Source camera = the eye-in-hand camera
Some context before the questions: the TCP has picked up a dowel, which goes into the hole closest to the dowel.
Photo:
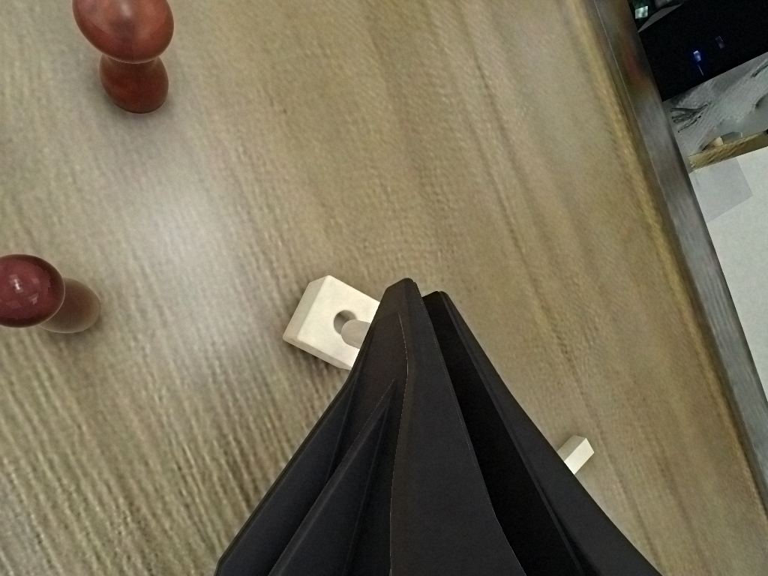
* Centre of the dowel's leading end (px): [353, 332]
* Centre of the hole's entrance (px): [346, 322]
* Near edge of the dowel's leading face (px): [340, 333]
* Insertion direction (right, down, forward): [-0.40, 0.09, 0.91]
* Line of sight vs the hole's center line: 19°
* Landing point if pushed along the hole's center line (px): [329, 333]

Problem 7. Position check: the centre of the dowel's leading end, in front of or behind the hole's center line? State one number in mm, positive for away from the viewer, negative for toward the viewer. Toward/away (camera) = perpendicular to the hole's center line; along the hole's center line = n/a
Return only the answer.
-7.1

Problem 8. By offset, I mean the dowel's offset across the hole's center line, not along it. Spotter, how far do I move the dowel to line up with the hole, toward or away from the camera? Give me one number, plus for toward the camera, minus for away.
-7.1 mm

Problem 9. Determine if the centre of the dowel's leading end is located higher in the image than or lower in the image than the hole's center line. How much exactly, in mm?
Lower, 3.6 mm

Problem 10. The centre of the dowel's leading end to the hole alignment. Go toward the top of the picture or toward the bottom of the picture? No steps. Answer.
Up
